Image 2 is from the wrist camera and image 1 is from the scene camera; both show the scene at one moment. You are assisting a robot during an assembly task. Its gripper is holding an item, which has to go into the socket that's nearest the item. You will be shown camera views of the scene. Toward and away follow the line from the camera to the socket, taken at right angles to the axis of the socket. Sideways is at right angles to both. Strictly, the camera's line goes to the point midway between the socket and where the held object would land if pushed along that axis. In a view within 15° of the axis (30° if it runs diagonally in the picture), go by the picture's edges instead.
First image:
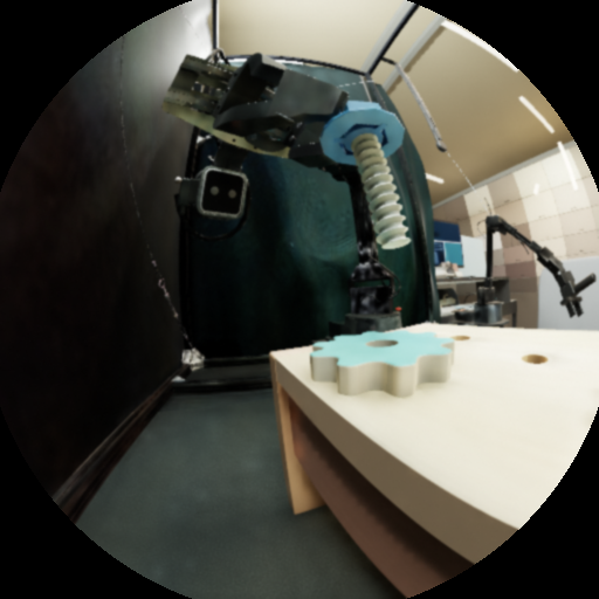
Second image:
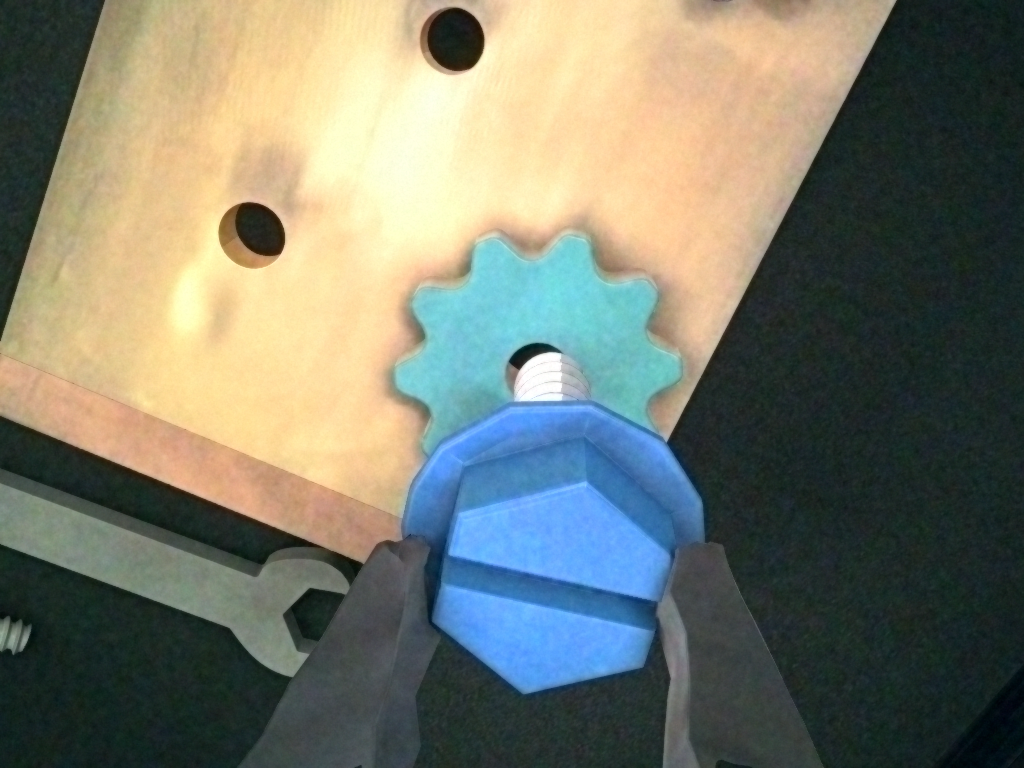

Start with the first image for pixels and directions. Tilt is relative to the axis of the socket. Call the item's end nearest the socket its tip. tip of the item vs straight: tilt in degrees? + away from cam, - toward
-2°
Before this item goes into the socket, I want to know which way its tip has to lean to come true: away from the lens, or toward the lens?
Away from the lens
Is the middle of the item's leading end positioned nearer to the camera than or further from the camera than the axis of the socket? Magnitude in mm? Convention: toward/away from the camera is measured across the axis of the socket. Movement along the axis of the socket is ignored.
Nearer, 5 mm
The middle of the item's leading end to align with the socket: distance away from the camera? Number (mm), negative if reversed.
5
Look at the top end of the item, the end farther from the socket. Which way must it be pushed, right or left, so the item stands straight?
Right
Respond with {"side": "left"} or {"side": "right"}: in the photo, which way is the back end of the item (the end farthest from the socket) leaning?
{"side": "left"}
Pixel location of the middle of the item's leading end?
(396, 245)
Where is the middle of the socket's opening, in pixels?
(381, 343)
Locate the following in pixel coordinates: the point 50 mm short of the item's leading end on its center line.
(362, 133)
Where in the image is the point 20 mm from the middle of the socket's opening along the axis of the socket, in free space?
(378, 287)
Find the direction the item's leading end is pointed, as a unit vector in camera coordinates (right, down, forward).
[0.13, 0.99, -0.05]
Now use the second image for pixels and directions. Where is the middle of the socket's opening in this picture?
(538, 374)
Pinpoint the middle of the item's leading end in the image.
(550, 382)
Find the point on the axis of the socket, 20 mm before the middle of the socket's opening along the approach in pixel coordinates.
(537, 410)
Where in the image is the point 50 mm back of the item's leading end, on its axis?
(550, 549)
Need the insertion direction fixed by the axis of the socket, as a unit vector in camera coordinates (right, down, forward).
[0.03, -0.31, 0.95]
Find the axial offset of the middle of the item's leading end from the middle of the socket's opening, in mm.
33 mm
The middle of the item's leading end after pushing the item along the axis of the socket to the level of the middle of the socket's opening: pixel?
(550, 326)
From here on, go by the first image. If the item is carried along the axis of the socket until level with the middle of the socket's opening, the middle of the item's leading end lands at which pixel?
(403, 345)
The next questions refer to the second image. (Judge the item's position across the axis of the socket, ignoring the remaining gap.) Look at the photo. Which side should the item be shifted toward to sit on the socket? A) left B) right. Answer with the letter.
A
